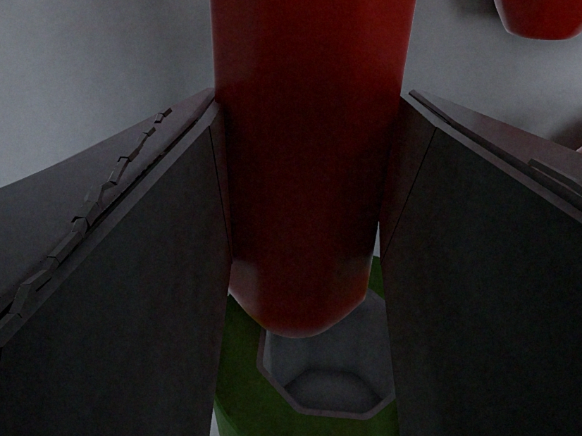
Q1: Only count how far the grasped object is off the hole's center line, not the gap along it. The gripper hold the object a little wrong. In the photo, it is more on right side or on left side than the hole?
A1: Left side
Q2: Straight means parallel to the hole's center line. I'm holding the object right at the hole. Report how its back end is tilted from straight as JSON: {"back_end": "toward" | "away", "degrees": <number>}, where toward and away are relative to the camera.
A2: {"back_end": "away", "degrees": 6.2}
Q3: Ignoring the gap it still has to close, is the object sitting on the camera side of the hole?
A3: No
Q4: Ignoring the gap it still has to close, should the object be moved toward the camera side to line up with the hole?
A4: Yes
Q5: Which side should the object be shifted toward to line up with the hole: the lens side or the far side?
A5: the lens side
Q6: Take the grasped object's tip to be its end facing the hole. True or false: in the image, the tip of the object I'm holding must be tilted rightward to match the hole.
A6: True
